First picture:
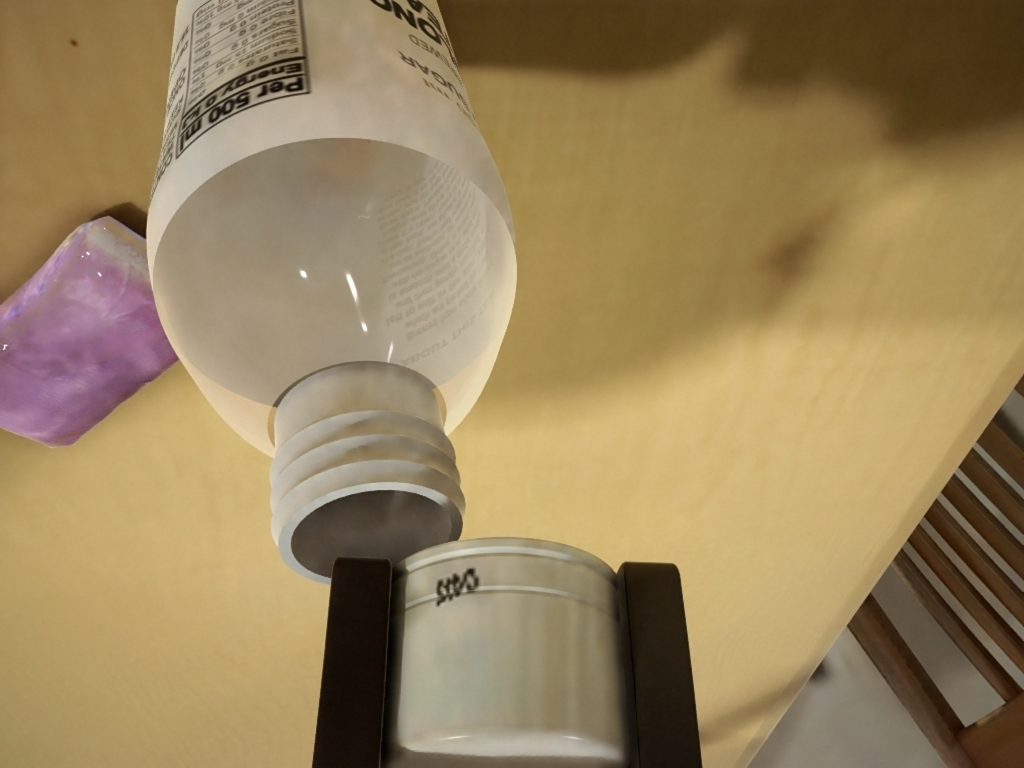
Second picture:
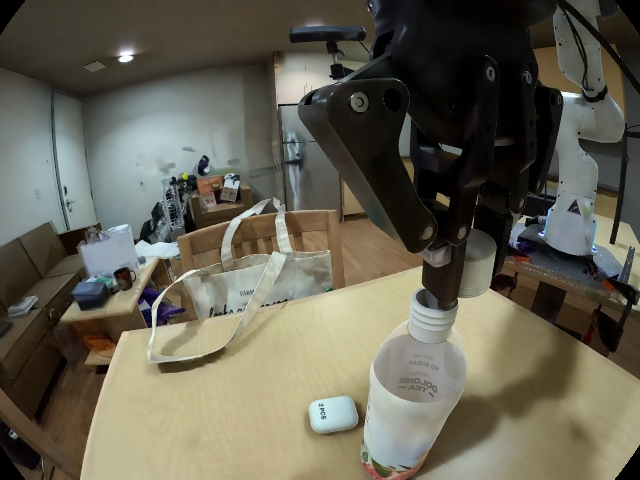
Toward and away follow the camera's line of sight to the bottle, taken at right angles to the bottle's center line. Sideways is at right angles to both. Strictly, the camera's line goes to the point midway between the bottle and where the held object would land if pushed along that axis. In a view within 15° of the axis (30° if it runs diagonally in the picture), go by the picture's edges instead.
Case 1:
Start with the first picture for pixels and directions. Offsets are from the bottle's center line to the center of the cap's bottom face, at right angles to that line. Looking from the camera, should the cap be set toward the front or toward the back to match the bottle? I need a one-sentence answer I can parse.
It should be set toward the front.
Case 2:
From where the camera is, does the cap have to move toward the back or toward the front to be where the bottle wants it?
front
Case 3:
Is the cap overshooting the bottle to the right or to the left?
right
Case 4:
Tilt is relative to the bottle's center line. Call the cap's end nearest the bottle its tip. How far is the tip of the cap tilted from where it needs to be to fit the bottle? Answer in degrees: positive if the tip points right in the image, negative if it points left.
+11°
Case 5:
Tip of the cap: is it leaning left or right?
Right.
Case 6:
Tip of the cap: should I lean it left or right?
Left.
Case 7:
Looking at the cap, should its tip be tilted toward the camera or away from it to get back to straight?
away
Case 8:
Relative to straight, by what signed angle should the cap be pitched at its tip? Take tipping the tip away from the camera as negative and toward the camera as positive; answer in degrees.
-5°
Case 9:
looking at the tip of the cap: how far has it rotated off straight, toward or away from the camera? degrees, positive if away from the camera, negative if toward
-5°
